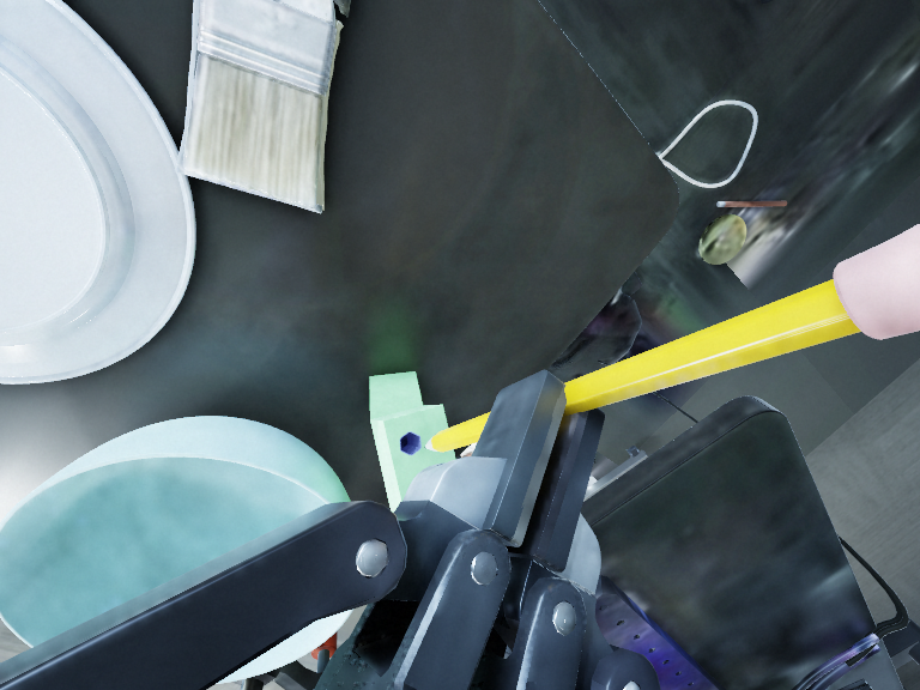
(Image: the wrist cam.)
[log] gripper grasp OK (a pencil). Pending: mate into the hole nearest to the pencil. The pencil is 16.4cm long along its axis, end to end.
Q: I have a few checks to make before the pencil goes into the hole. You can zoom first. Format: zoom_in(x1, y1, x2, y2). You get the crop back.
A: zoom_in(360, 390, 480, 510)
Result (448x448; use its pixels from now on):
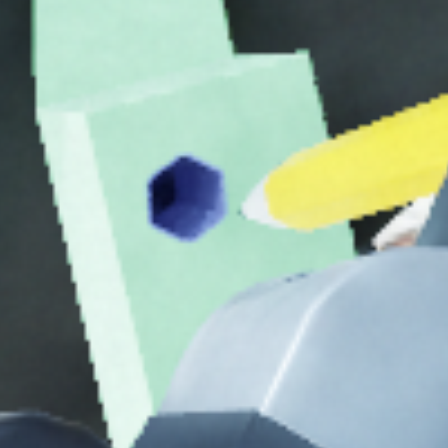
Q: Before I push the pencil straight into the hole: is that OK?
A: No. Swing the pencil's tail end 8° left and 11° down in the image, pivoting on its leading end. Then guide it straight in.
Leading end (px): (240, 212)
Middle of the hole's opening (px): (186, 198)
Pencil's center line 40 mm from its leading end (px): (425, 150)
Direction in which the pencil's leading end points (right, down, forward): [-0.46, 0.33, 0.82]
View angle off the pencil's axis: 24°
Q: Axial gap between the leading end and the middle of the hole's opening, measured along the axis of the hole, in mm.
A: Hard to tell from nearly end-on: roughly 6 to 27 mm. A look from the side would help.
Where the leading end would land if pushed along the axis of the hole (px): (187, 197)
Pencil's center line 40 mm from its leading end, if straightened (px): (372, 249)
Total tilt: 14°
